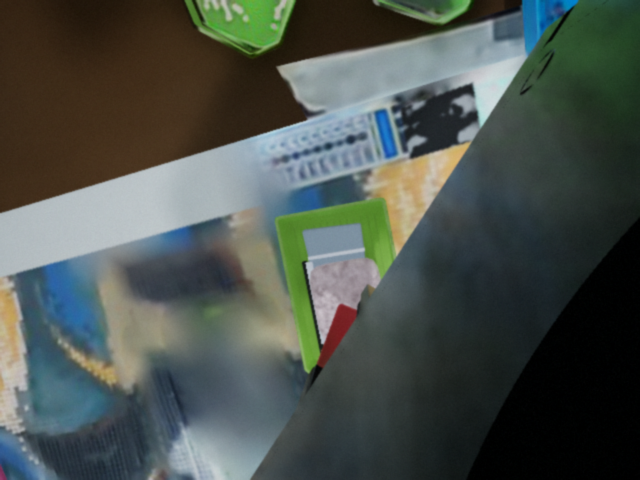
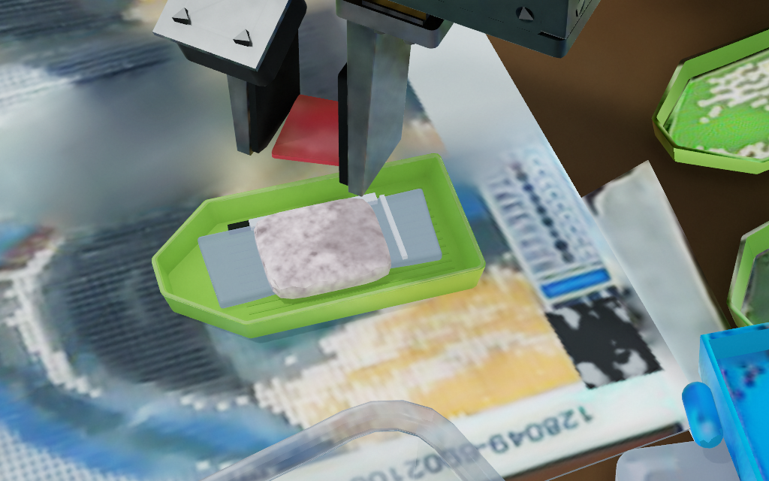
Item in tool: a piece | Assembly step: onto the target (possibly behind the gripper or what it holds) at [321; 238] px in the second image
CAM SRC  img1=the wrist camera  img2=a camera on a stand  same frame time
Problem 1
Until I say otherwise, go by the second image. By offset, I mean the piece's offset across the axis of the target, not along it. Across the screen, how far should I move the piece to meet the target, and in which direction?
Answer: 2.2 mm to the left

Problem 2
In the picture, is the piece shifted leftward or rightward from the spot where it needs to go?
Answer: It's shifted rightward.

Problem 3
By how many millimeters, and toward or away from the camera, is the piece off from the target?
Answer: 8.4 mm toward the camera.
